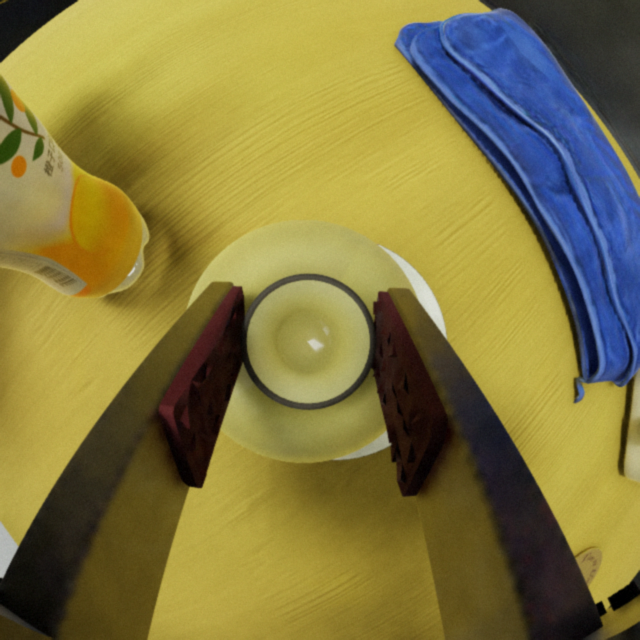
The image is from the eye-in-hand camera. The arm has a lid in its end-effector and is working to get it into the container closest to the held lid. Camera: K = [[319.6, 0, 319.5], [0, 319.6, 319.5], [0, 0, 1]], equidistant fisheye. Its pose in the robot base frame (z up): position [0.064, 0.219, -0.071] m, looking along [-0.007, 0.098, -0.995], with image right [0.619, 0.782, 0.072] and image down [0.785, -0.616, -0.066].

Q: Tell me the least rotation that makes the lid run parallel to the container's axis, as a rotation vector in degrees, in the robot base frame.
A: [0, 0, 0]

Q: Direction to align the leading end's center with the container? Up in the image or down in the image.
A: Down

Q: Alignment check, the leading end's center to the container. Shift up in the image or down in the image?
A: Down

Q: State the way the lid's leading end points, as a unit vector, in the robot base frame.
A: [0.00, 0.00, -1.00]

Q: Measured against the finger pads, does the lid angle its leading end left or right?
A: Left

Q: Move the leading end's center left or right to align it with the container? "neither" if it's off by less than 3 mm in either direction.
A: Right

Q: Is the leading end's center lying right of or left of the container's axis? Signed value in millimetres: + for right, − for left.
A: -15

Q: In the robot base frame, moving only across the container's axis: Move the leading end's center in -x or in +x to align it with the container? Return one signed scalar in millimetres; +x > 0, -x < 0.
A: +11

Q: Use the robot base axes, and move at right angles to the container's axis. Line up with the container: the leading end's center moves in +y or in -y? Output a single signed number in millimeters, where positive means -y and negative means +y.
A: -10
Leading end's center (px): (304, 341)
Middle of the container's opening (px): (341, 348)
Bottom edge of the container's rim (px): (340, 456)
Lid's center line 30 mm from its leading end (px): (308, 341)
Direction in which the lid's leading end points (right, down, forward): [-0.07, 0.06, 1.00]

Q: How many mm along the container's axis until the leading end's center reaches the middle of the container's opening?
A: Unclear from nearly end-on: about 21 to 34 mm. A look from the side would settle it.
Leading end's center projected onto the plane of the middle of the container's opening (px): (303, 341)
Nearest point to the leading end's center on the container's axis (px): (354, 350)
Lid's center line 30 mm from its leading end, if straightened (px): (308, 341)
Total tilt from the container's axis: 0.1°
